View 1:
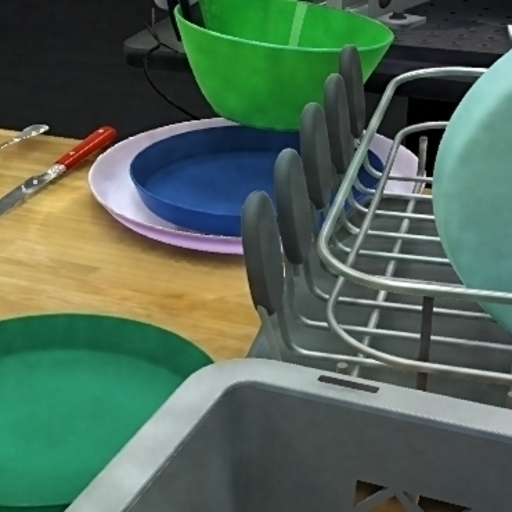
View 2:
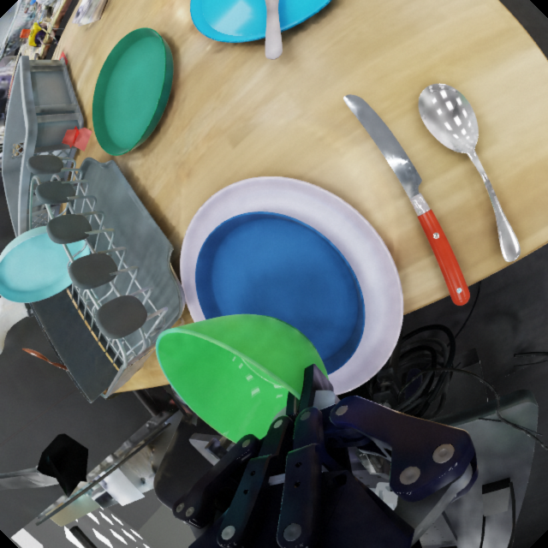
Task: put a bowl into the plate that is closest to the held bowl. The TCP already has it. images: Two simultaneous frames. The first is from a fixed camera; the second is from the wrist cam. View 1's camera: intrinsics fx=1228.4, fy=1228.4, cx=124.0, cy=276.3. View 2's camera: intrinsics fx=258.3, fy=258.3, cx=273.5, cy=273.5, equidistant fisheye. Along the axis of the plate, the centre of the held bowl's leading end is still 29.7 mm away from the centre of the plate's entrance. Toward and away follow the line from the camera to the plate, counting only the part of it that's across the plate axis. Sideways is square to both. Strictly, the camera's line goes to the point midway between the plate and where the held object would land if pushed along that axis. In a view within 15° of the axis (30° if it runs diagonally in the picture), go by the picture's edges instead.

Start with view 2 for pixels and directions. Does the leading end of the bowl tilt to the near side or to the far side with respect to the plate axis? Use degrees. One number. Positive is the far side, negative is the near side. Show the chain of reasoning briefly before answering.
Leading end at [276, 353]
50 mm back along its center line: [247, 394]
If it were straight, that would be at [248, 390]
The difference has a component of 4.3 px to the far side
At about 0.68 px/mm, that's 4.3 / 0.68 = 6.3 mm
Its tail end leans asin(6.3 / 50) = 7° that way, so its leading end points to the near side
Final answer: -7

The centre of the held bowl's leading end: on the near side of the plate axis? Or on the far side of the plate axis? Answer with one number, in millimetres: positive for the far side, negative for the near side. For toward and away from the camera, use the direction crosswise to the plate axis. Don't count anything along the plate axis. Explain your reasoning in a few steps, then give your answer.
View 2: leading end at [276, 353], plate at [268, 308]
View 1: leading end at [269, 113], plate at [256, 166]
Let g be the gap along the axis, d the offset away from view 2's camera, and s the offset to the right in view 2
s ≈ 33.1 mm
In view 2 it looks 24.1 mm out along the axis: 0.65 g + 0.76 d - 0.08 s = 24.1
In view 1 it looks 39.5 mm out along the axis: 0.94 g + 0.35 s = 39.5
Solving: g = 29.7 mm, d = 9.8 mm
Final answer: 9.8

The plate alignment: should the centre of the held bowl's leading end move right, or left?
left

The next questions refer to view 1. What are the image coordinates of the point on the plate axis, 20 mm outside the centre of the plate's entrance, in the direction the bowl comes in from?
[256, 140]

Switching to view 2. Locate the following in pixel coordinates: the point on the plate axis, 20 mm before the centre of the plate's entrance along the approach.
[258, 318]

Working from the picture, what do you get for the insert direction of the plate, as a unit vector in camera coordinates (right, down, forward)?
[0.44, -0.36, 0.83]

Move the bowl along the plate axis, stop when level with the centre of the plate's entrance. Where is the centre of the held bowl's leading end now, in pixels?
[289, 335]

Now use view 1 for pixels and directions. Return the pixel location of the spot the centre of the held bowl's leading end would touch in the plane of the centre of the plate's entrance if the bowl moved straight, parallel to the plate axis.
[269, 150]
